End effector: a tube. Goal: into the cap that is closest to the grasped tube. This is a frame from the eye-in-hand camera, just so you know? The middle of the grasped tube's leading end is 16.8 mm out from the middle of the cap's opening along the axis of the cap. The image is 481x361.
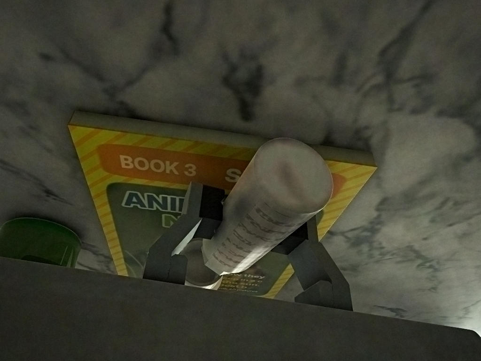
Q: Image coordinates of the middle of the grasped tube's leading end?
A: (222, 252)

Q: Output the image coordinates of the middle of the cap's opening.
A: (201, 260)

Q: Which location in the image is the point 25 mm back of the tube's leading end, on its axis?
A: (237, 236)

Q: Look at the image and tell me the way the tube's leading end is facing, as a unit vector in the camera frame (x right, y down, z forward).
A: [-0.32, 0.48, 0.81]

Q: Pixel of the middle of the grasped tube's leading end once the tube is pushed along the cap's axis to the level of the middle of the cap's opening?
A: (214, 265)

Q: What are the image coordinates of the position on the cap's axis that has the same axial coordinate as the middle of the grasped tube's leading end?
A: (209, 248)

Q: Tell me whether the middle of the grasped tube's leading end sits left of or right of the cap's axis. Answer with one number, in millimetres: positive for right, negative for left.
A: 7.5

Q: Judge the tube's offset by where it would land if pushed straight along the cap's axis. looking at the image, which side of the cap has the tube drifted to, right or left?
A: right

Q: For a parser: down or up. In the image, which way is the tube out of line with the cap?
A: down

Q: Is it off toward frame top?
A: No

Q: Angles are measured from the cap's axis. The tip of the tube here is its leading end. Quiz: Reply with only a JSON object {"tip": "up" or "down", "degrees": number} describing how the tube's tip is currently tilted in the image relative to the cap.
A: {"tip": "up", "degrees": 7}

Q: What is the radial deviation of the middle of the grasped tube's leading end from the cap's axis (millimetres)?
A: 7.7
